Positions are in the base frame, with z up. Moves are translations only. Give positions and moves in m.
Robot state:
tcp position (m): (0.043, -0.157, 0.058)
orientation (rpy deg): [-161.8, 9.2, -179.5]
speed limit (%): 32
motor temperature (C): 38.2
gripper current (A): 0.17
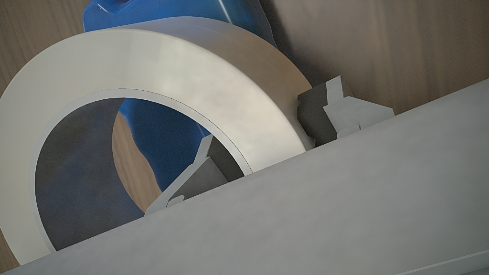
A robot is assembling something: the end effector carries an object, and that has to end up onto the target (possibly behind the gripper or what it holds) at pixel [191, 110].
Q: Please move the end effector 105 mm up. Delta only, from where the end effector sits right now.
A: (0.000, 0.000, 0.105)
